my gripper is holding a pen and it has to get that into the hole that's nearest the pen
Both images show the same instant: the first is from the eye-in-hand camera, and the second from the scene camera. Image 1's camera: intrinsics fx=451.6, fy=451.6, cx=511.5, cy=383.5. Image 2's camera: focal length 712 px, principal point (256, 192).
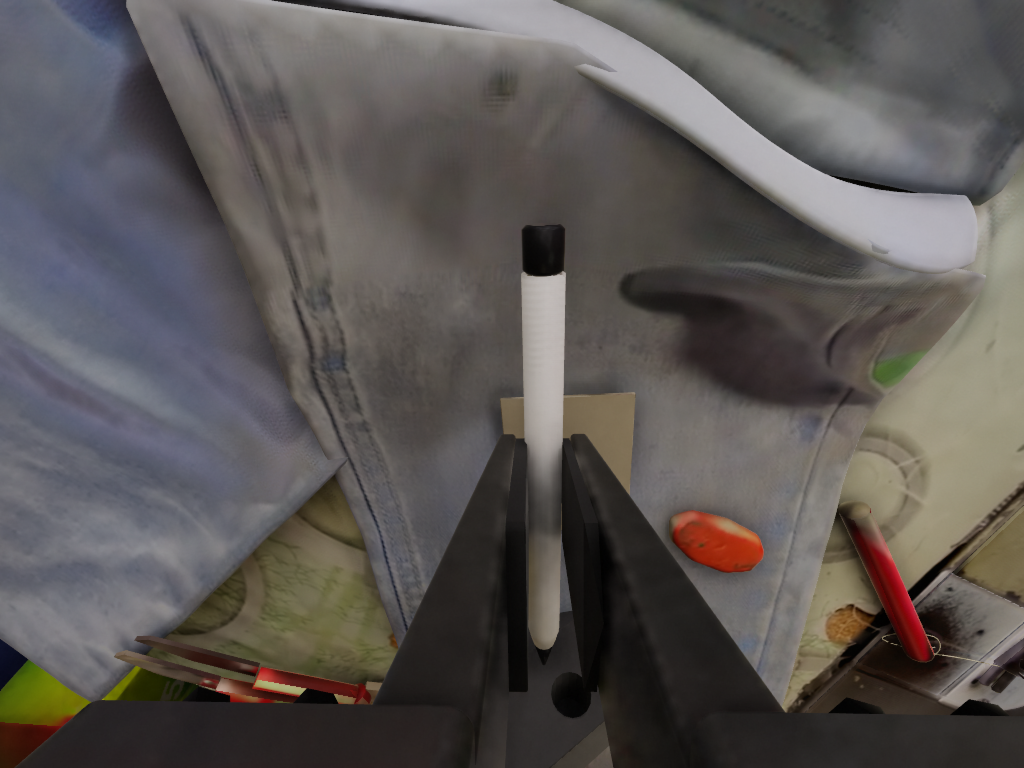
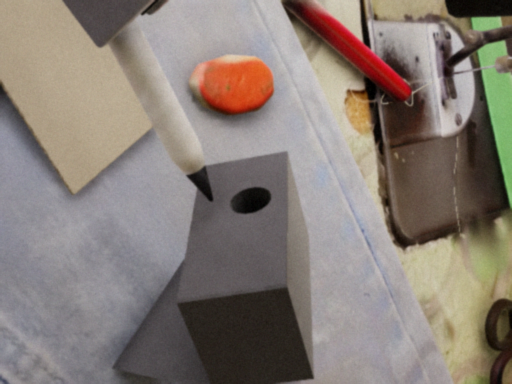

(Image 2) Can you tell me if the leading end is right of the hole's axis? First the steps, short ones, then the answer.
Leading end at (212, 202), hole at (250, 200)
Gap along the axis ≈ 3.9 mm
Pushed straight in, it lands at (216, 212)
Its miss has a component of 36.6 px left
Scale that way ≈ 3.38 px/mm
Offset = 36.6 / 3.38 = 10.8 mm
Answer: no
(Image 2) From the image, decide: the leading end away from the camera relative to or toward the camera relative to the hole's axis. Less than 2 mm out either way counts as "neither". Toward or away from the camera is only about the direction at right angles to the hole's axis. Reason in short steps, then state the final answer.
Image 2: leading end at (212, 202), hole at (250, 200)
Image 1: leading end at (543, 665), hole at (571, 694)
Let g be the gap along the axis, d the offset away from image 2's camera, and s the offset to the right in image 2
s ≈ -10.9 mm
In image 2 it looks 2.6 mm out along the axis: 0.82 g + 0.58 d + 0.02 s = 2.6
In image 1 it looks 6.2 mm out along the axis: 0.33 g + 0.81 d - 0.49 s = 6.2
Solving: g = 3.8 mm, d = -0.5 mm
Answer: neither
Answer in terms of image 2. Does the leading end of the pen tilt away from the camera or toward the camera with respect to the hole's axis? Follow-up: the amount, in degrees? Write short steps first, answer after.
If it were straight, the pen would be seen about 55° from end-on
It's seen about 66° from end-on
Its tail end leans 66 - 55 = 11° away from the camera, so its leading end points toward the camera
Answer: toward, 11 degrees
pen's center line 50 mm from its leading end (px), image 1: (543, 546)
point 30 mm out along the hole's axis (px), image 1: (574, 652)
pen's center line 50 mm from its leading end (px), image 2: (130, 48)
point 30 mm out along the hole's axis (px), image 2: (224, 114)
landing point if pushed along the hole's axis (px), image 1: (543, 670)
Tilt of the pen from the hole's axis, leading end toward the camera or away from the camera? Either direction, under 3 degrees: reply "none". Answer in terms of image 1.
toward
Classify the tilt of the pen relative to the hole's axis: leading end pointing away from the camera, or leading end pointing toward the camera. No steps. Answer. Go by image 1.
toward
